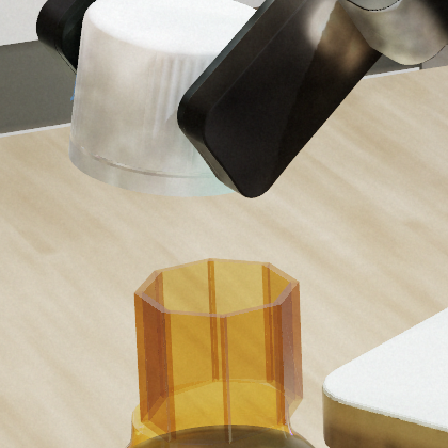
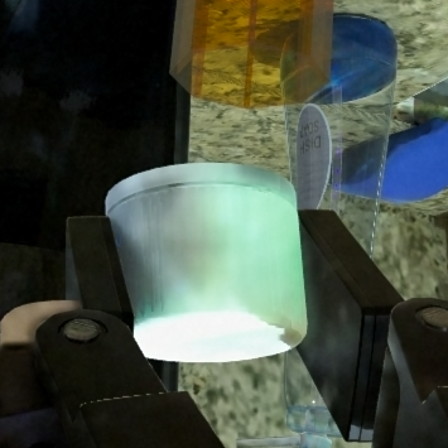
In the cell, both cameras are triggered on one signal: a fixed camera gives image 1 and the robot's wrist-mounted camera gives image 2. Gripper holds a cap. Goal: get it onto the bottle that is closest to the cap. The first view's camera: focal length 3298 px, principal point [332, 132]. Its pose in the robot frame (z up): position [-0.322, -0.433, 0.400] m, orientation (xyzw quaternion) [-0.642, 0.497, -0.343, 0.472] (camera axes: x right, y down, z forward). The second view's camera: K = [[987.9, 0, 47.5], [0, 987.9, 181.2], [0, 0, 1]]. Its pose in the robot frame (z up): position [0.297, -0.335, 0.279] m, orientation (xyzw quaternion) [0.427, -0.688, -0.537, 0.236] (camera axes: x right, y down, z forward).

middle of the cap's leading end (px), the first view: [166, 161]
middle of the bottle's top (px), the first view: [216, 287]
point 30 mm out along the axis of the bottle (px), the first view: [208, 112]
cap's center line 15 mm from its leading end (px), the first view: [174, 73]
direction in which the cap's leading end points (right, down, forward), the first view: [-0.11, 0.93, 0.34]
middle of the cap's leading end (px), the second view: [198, 198]
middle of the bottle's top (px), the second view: [248, 77]
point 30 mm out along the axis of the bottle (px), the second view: [235, 246]
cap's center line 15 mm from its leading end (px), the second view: [202, 284]
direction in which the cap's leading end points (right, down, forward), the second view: [0.02, -0.92, 0.39]
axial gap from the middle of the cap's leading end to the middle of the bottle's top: 21 mm
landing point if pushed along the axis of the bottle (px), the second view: [209, 83]
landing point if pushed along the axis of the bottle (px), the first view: [172, 284]
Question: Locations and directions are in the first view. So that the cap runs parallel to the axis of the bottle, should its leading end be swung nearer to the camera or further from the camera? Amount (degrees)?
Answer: 1.8 degrees nearer
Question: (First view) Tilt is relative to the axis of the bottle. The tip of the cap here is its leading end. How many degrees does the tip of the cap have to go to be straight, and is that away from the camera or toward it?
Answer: 1.8°, toward the camera
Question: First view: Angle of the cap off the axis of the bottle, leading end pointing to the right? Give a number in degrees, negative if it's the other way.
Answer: -7.7
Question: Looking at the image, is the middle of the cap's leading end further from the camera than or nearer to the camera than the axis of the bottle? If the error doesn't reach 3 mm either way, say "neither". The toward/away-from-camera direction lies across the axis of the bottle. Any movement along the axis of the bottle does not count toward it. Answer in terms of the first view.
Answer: neither
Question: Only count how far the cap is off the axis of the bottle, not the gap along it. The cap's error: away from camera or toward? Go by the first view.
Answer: Away from the camera.
